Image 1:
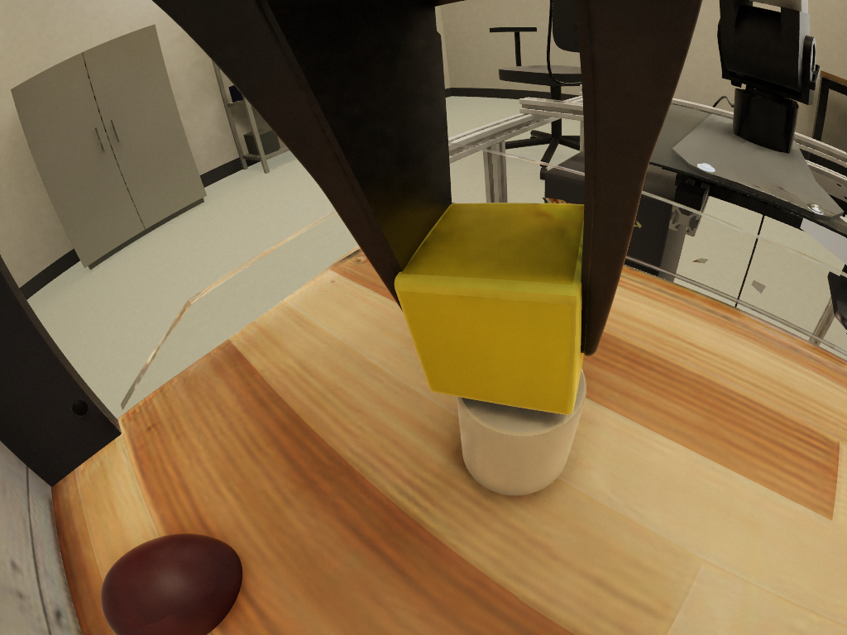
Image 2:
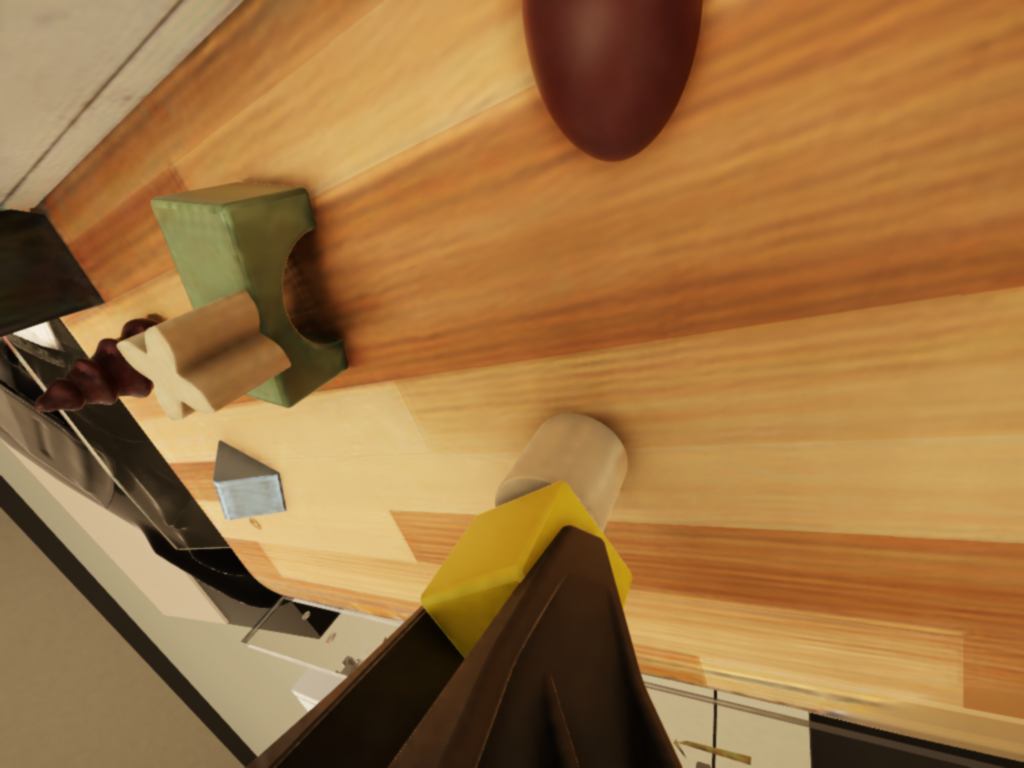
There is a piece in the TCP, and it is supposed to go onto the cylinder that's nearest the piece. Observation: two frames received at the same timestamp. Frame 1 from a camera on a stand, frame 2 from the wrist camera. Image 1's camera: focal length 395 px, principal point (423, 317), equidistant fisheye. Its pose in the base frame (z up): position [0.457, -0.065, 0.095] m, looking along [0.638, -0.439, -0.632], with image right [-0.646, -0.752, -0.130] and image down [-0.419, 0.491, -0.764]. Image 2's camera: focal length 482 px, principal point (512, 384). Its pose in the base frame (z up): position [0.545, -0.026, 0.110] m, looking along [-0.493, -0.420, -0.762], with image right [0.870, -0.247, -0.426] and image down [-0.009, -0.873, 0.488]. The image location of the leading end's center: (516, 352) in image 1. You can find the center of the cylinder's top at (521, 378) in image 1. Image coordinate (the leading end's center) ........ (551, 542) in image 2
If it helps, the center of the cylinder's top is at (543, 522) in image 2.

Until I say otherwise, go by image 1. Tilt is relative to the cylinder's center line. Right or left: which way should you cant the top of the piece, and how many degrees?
Right, 6 degrees

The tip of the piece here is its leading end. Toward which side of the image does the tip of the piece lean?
Right

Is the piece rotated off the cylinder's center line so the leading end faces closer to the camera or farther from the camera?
farther

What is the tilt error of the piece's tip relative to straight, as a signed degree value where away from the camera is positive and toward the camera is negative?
+2°

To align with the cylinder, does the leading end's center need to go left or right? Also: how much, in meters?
0.001 m right

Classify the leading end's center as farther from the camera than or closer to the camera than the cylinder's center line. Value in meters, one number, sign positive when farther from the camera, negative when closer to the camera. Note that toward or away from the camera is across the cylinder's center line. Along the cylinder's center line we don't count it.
+0.004
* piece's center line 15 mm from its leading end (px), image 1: (510, 298)
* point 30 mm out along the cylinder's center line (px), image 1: (527, 258)
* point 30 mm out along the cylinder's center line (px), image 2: (489, 624)
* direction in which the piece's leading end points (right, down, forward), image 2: [0.39, -0.41, 0.82]
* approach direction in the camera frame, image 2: [0.43, -0.49, 0.76]
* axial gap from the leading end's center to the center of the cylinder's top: 0.004 m
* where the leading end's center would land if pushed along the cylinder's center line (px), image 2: (557, 530)
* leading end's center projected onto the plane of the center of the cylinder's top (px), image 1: (515, 365)

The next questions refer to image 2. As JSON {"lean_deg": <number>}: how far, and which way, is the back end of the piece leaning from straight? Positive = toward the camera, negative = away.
{"lean_deg": 6}
